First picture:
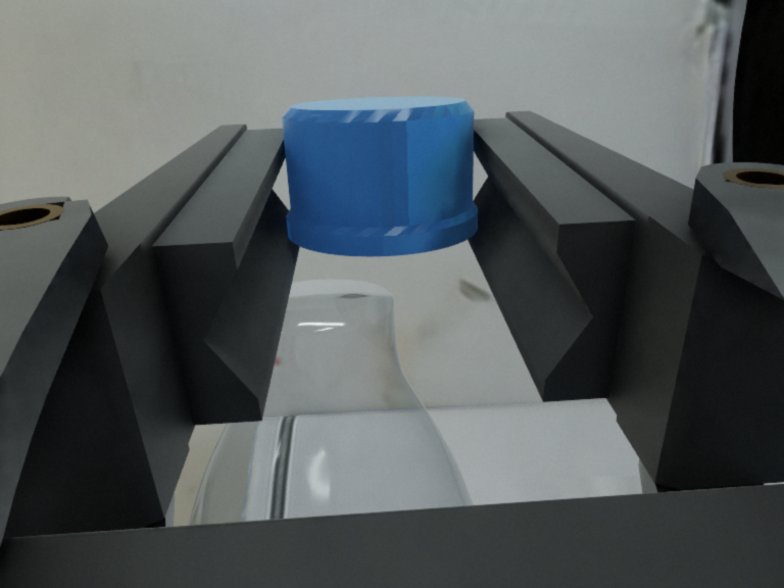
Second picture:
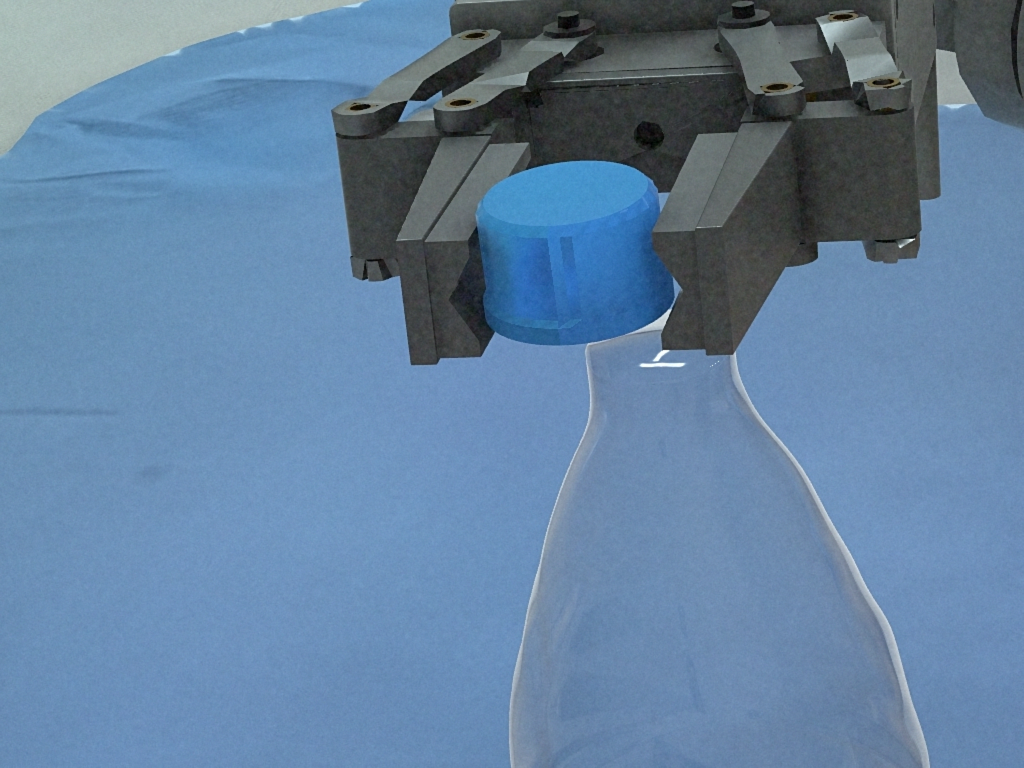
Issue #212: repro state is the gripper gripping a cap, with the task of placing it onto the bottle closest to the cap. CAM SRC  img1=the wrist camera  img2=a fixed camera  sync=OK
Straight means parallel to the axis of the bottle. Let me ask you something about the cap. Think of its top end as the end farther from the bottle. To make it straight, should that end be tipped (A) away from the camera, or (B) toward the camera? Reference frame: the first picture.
A
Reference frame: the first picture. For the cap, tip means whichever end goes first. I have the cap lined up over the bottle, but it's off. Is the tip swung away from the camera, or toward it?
Away from the camera.
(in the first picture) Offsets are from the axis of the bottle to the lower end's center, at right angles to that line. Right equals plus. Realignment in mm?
-12.0 mm
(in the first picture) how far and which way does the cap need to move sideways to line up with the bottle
12.0 mm left
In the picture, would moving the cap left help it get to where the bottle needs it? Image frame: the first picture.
Yes
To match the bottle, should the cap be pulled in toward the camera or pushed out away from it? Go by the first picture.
Pulled in
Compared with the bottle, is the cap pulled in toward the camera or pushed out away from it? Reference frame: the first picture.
Pushed out
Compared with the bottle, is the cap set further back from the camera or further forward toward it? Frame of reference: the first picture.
Further back
